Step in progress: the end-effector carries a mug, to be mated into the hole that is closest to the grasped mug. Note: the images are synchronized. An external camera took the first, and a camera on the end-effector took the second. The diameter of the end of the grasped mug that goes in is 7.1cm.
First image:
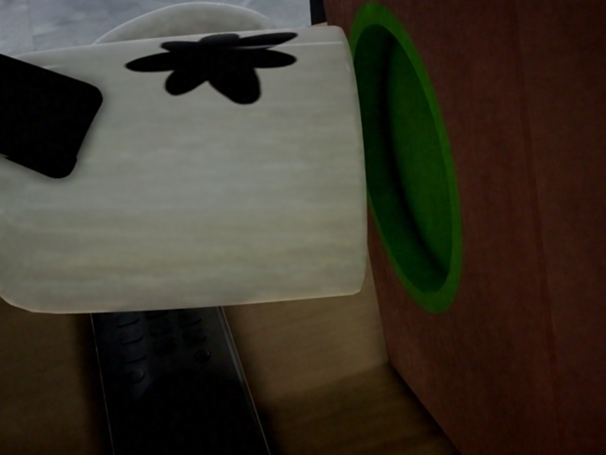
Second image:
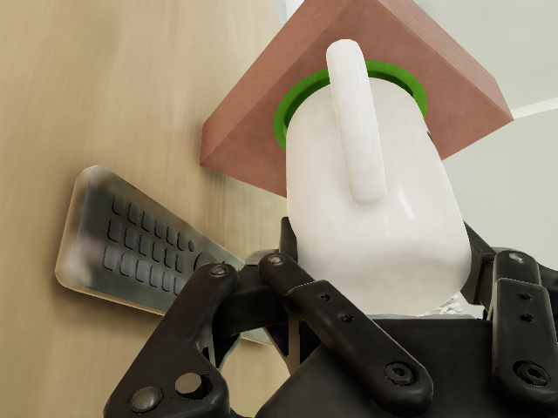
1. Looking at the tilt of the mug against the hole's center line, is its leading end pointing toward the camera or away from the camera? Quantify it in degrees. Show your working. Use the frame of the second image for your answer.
If it were straight, the mug would be seen about 50° from end-on
It's seen about 39° from end-on
Its back end leans 50 - 39 = 11° toward the camera, so its leading end points away from the camera
=> Away, 11°
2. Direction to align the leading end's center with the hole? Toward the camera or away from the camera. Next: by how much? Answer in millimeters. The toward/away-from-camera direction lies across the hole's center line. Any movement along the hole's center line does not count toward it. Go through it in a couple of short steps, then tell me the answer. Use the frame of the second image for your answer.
The second image: leading end at (352, 136), hole at (348, 123)
The first image: leading end at (348, 161), hole at (395, 162)
Let g be the gap along the axis, d the offset away from the second image's camera, and s the offset to the right in the second image
s ≈ 1.0 mm
In the second image it looks 7.1 mm out along the axis: 0.75 g + 0.66 d = 7.1
In the first image it looks 12.2 mm out along the axis: 0.96 g - 0.18 d - 0.21 s = 12.2
Solving: g = 12.3 mm, d = -3.2 mm
=> Away, 3.2 mm
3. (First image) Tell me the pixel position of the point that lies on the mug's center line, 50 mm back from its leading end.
(161, 176)
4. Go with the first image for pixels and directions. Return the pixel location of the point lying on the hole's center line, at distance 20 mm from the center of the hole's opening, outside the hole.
(324, 178)
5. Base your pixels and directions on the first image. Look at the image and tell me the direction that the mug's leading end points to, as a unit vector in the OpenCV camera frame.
[1.00, -0.08, 0.04]
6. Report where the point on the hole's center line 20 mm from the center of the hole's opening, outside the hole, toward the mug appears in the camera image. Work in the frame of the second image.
(353, 152)
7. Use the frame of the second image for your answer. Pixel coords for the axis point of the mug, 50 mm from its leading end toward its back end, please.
(366, 207)
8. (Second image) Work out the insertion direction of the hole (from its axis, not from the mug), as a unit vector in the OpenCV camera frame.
[-0.03, -0.86, 0.50]
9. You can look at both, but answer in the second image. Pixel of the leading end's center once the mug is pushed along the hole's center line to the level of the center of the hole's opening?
(349, 119)
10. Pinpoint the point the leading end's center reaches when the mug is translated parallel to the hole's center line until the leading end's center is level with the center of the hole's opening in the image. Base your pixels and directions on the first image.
(391, 151)
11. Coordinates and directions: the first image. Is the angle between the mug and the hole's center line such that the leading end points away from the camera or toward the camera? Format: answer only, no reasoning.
Toward
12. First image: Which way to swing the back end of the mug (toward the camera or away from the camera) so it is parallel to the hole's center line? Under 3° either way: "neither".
Toward
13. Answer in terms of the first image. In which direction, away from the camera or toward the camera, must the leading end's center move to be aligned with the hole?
Toward
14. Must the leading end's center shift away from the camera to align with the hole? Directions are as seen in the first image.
No
